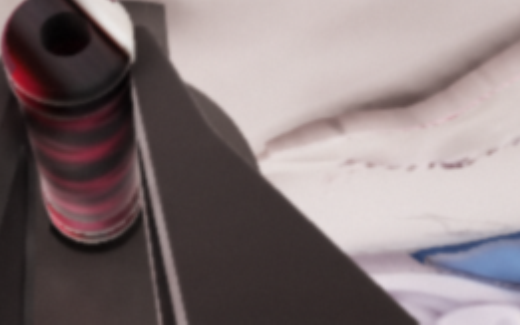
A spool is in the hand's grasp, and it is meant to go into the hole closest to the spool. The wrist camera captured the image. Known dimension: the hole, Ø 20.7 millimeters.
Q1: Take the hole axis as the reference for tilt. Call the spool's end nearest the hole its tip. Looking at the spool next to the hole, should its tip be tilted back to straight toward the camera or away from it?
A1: Its tip should be tilted back toward the camera.
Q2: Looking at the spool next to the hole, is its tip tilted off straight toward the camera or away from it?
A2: Its tip is tilted off away from the camera.
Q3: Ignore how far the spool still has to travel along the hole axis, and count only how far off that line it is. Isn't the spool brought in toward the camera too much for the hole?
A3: Yes
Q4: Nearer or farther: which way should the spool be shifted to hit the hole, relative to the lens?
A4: Farther
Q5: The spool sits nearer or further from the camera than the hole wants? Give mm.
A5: Nearer, 5.5 mm.
